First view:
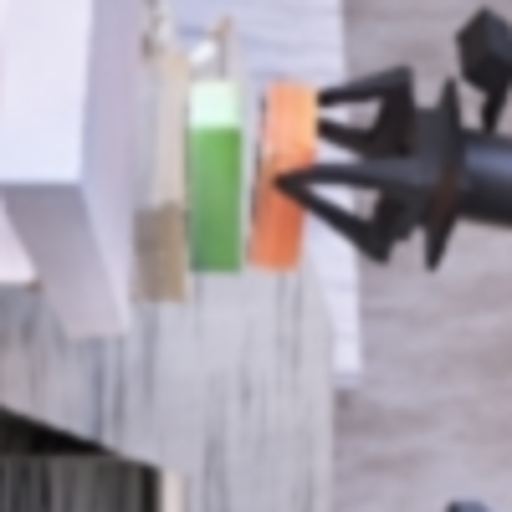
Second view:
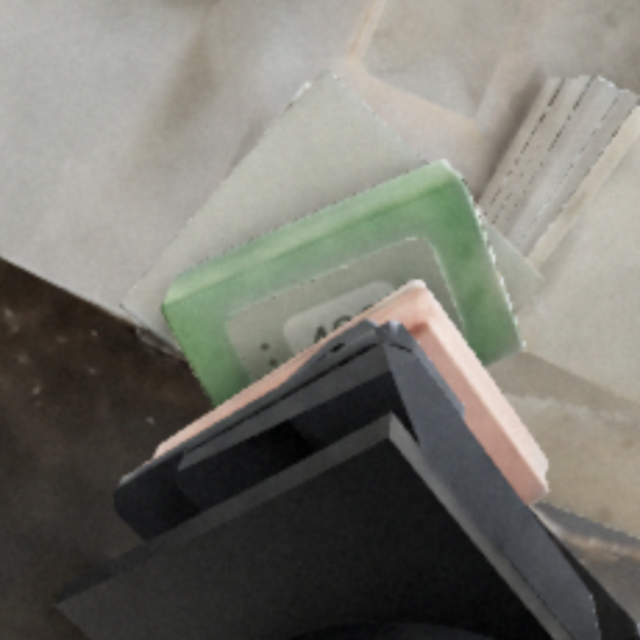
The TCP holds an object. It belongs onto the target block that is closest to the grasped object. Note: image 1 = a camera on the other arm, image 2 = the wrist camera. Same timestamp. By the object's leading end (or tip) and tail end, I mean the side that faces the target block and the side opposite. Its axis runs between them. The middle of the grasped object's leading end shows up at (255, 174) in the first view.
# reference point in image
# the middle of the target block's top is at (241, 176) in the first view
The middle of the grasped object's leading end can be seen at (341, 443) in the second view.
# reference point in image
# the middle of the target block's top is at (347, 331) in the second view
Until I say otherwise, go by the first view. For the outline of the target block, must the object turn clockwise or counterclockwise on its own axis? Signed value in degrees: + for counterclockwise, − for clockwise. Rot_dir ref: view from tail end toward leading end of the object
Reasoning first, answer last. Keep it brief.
Across its leading end, its midline runs from (248, 231) to (263, 112)
Matched to the target block, that would run from (248, 241) to (263, 102)
So it's rolled about 13° counterclockwise
Answer: -13

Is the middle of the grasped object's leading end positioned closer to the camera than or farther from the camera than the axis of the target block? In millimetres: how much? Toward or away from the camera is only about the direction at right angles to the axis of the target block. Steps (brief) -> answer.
The first view: leading end at (255, 174), target block at (241, 176)
The second view: leading end at (341, 443), target block at (347, 331)
Let g be the gap along the axis, d the offset away from the first view's camera, and s the offset downward in the first view
s ≈ -1.2 mm
In the first view it looks 8.2 mm out along the axis: 1.0 g = 8.2
In the second view it looks 32.5 mm out along the axis: 0.4 g + 0.89 d - 0.23 s = 32.5
Solving: g = 8.2 mm, d = 32.5 mm
Answer: 32.5 mm farther

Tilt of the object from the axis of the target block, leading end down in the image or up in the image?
Up
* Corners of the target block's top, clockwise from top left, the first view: (242, 78), (242, 124), (241, 274), (241, 220)
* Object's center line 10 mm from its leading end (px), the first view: (272, 176)
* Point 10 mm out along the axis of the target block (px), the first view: (259, 176)
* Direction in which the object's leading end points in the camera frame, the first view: [-0.99, -0.10, 0.03]
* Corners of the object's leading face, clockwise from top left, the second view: (158, 444), (418, 275), (531, 436), (281, 575)
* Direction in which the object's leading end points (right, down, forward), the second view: [0.00, -0.35, 0.94]
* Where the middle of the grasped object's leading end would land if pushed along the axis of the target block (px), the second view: (340, 429)
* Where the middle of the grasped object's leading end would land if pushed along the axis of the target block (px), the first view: (241, 174)
